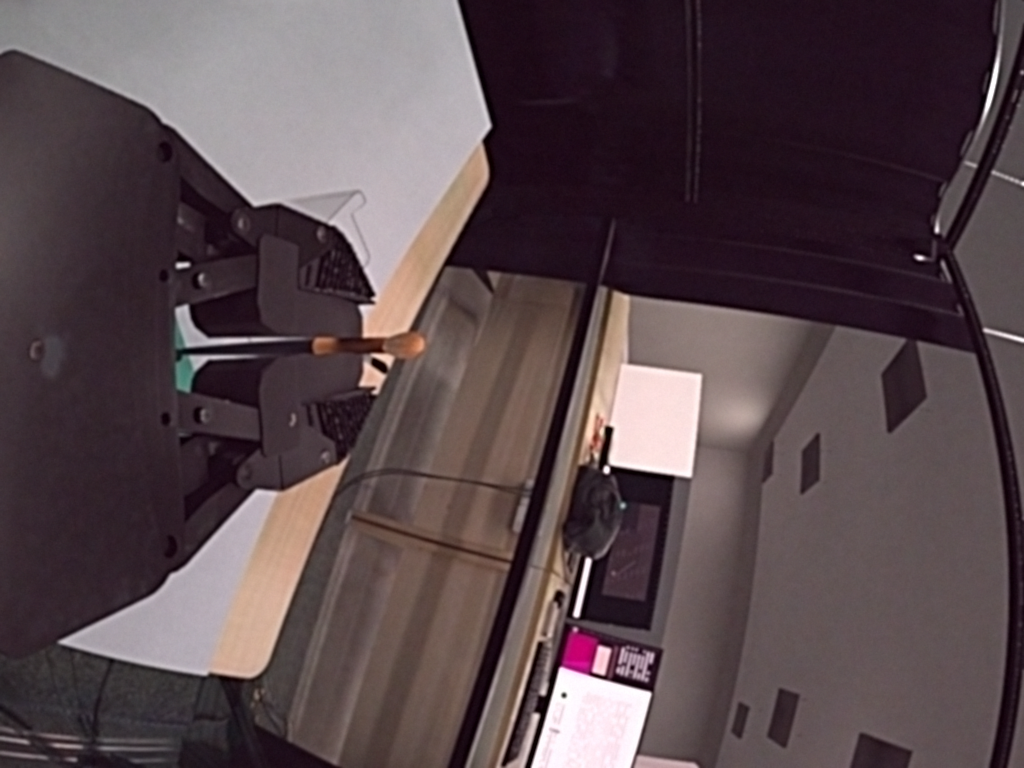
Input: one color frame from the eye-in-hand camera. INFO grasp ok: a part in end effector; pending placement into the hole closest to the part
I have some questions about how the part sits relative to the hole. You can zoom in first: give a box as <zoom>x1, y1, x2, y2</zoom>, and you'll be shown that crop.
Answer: <zoom>130, 290, 230, 390</zoom>
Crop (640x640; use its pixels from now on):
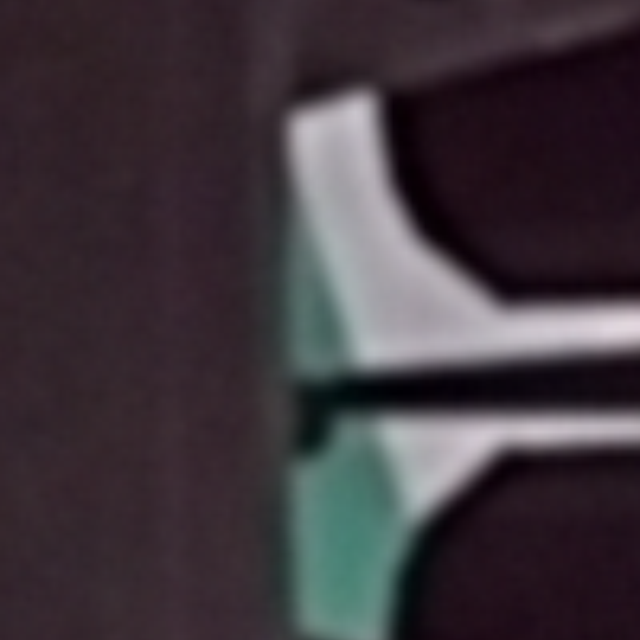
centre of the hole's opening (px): (303, 418)
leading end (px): (329, 394)
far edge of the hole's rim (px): (337, 425)
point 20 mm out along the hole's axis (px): (416, 440)
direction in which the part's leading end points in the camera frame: [-0.95, -0.02, 0.30]
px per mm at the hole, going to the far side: 8.7
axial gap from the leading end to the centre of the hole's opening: 5 mm
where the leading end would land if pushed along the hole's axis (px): (302, 389)
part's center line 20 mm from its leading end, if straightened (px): (446, 416)
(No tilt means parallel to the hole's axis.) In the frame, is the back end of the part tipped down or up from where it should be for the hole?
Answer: up
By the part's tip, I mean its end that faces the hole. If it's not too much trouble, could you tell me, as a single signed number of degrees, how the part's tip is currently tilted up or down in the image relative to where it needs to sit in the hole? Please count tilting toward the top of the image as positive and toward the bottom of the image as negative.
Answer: -6°
